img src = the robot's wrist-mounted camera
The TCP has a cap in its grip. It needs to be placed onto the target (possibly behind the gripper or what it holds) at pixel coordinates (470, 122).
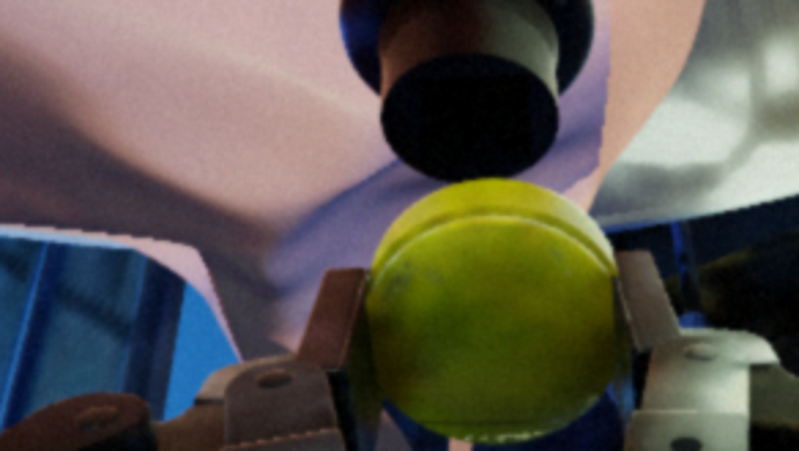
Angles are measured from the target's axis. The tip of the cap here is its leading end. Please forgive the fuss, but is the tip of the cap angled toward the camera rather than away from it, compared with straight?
No
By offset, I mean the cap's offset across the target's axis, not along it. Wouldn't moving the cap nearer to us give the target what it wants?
Yes
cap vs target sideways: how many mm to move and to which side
3 mm, left
